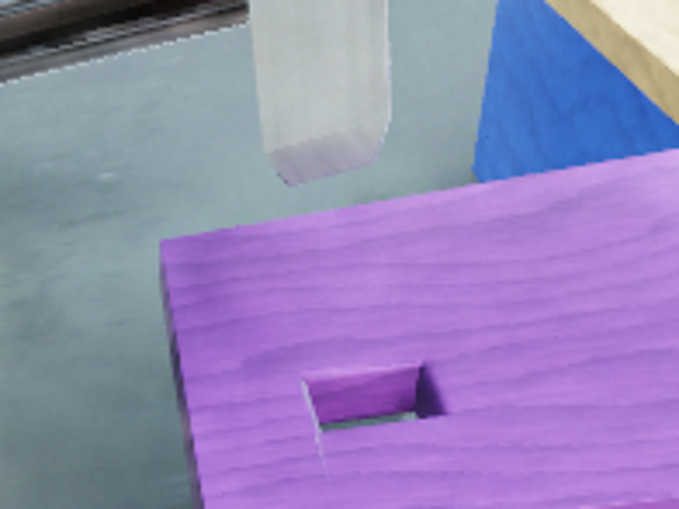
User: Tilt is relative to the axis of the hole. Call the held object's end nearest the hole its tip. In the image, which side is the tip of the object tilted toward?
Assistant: Right

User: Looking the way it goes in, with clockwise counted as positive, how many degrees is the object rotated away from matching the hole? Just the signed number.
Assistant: +8

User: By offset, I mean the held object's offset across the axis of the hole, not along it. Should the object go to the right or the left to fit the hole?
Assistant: It should go to the right.

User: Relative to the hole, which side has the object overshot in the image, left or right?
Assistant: Left

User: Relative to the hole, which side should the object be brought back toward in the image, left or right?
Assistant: Right

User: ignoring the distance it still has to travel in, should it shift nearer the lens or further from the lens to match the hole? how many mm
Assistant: further from the lens, 3 mm

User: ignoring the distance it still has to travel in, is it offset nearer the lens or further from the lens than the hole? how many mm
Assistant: nearer the lens, 3 mm
